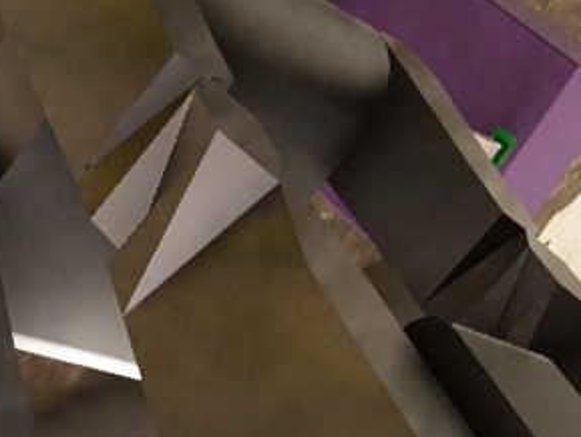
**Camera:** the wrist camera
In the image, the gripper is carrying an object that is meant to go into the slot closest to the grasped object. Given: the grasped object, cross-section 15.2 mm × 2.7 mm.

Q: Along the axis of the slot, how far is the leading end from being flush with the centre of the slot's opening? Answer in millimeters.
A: 2.1 mm
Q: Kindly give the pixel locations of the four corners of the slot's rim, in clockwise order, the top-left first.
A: x=496, y=133, x=510, y=145, x=473, y=198, x=459, y=187
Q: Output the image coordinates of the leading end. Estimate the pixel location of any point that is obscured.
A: x=480, y=165
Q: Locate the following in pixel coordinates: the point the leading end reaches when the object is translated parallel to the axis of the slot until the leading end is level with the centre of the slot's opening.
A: x=483, y=165
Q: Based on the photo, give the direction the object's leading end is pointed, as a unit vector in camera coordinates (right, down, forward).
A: [0.52, 0.25, 0.82]
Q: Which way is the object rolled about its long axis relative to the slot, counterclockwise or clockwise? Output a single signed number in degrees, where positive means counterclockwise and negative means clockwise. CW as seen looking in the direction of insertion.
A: -1
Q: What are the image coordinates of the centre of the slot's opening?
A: x=484, y=166
